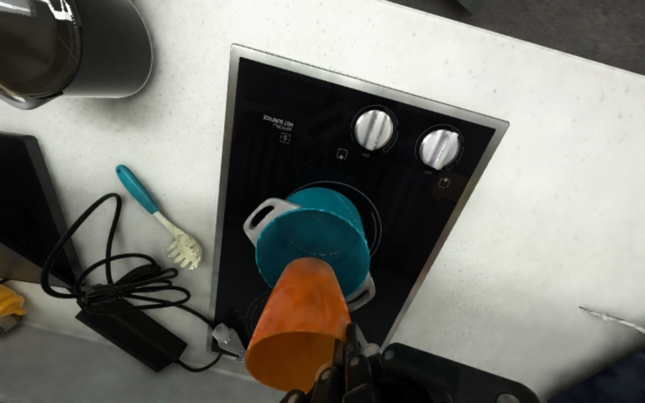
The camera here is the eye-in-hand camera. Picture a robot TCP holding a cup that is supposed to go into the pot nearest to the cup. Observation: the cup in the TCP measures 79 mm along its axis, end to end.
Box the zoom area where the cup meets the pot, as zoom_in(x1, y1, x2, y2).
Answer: zoom_in(170, 120, 450, 400)
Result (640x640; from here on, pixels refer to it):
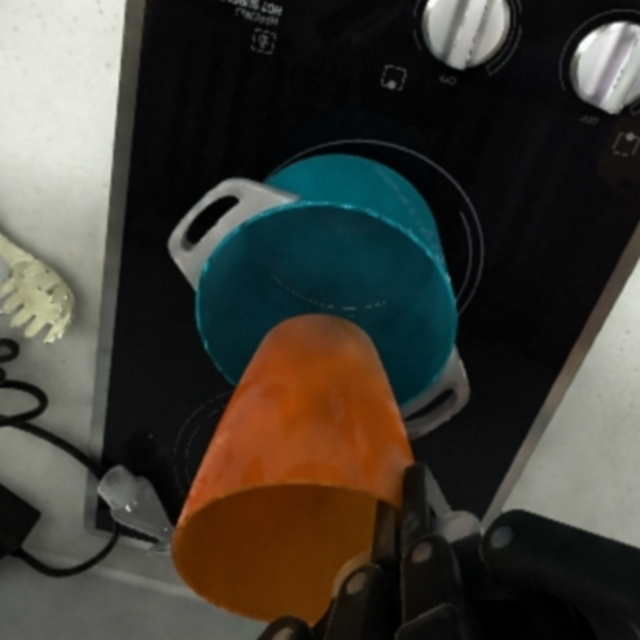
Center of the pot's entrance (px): (323,323)
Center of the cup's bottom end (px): (318,357)
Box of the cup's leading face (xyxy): [259, 312, 376, 397]
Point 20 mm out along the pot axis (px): (317,354)
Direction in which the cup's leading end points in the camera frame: [0.00, -0.47, 0.88]
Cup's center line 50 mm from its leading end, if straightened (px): (298,456)
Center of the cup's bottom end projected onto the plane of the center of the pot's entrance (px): (319,348)

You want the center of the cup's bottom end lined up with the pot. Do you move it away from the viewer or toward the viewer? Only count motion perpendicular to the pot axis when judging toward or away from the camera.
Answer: Toward

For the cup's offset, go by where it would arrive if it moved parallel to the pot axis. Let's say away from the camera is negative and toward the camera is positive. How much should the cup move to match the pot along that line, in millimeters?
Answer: +13.8 mm

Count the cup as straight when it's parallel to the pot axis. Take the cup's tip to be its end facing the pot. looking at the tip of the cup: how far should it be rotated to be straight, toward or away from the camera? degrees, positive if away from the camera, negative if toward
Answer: +6°

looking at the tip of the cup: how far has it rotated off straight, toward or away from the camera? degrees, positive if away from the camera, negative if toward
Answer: -6°

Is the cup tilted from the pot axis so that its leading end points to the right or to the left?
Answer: Left
